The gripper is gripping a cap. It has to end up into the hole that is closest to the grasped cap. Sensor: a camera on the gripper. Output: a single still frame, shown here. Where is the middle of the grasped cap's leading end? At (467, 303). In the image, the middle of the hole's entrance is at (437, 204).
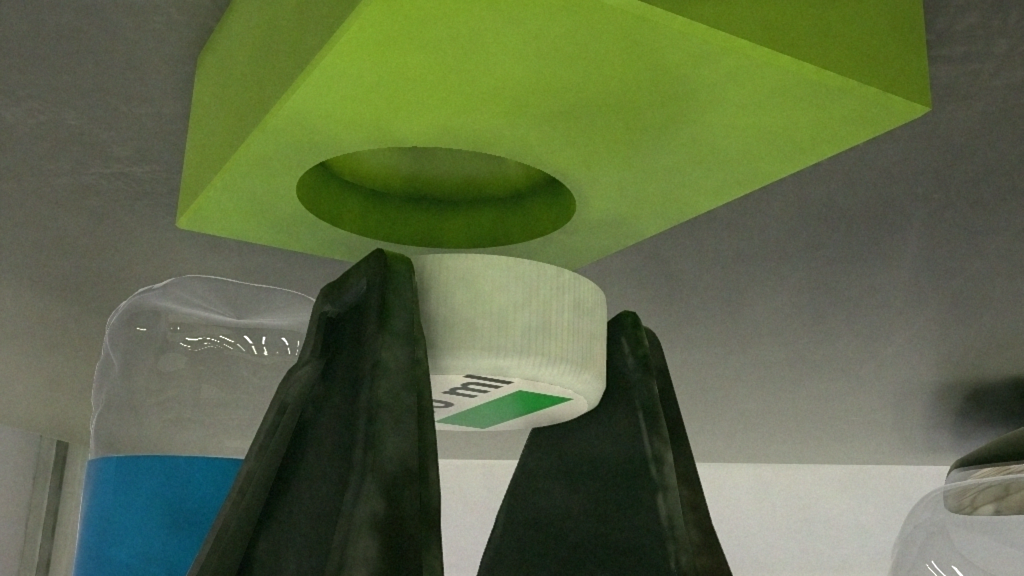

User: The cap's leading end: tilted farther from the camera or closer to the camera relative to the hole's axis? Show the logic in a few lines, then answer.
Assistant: If it were straight, the cap would be seen about 74° from end-on
It's seen about 71° from end-on
Its back end leans 74 - 71 = 3° closer to the camera, so its leading end points farther from the camera
=> farther
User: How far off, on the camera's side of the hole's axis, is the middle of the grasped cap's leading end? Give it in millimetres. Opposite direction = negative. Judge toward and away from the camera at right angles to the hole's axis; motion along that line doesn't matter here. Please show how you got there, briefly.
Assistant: Leading end at (467, 303), hole at (437, 204)
Gap along the axis ≈ 14.8 mm
Pushed straight in, it lands at (473, 186)
Its miss has a component of 19.2 px closer to the camera
Scale that way ≈ 2.92 px/mm
Offset = 19.2 / 2.92 = 6.6 mm
=> 6.6
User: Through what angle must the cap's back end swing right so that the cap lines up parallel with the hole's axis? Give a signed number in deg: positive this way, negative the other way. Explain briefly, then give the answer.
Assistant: Leading end at (467, 303)
10 mm back along its center line: (465, 385)
If it were straight, that would be at (463, 386)
The difference has a component of 1.7 px right
At about 8.67 px/mm, that's 1.7 / 8.67 = 0.2 mm
Its back end leans asin(0.2 / 10) = 1° that way, so its leading end points left
=> -1
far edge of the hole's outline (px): (436, 248)
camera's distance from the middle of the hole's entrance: 13.6 cm
